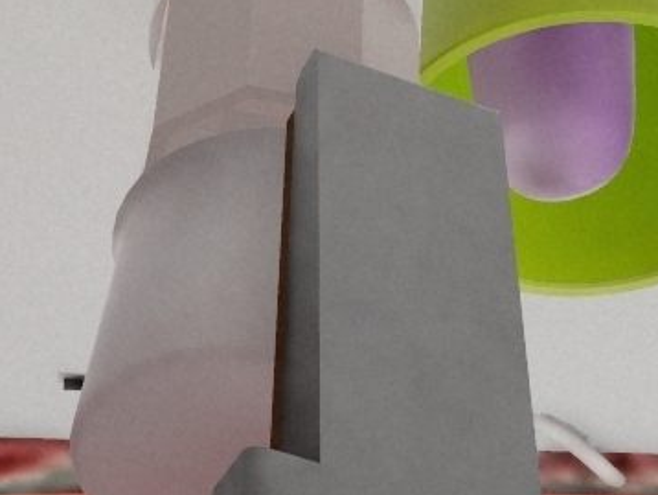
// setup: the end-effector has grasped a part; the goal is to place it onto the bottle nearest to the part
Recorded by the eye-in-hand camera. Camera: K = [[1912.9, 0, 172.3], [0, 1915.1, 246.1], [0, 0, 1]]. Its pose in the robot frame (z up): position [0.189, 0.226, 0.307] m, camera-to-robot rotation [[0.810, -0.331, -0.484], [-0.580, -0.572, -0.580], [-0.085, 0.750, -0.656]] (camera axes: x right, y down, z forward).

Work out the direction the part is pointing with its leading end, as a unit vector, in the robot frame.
[0.05, -0.09, -0.99]

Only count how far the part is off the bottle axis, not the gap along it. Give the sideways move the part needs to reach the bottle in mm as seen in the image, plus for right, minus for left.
-3 mm

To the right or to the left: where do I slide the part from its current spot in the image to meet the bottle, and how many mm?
To the left, 3 mm

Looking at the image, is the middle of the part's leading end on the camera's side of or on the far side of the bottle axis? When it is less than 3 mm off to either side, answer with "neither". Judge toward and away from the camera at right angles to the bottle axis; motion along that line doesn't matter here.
neither

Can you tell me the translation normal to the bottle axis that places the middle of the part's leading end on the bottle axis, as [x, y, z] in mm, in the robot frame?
[-2.0, 1.5, 0.0]

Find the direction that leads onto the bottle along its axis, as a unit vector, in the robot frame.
[0.00, 0.00, -1.00]

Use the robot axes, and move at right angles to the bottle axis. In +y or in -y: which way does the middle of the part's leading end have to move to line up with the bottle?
+y

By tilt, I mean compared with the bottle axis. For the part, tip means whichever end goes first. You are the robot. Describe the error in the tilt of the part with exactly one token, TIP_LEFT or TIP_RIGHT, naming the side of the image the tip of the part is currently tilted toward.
TIP_RIGHT

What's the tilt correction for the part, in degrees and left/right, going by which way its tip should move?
5.2° left

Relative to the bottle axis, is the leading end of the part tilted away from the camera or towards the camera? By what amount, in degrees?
2.5° away

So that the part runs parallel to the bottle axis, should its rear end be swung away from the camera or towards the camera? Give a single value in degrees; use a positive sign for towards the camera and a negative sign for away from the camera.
-2.5
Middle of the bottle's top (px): [274, 188]
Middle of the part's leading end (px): [299, 270]
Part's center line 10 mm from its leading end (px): [283, 361]
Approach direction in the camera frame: [0.08, -0.75, 0.66]
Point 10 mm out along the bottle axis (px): [268, 277]
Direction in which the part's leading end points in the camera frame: [0.17, -0.71, 0.68]
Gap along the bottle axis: 9 mm
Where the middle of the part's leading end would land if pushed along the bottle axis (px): [304, 190]
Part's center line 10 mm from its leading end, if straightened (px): [294, 366]
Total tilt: 5.7°
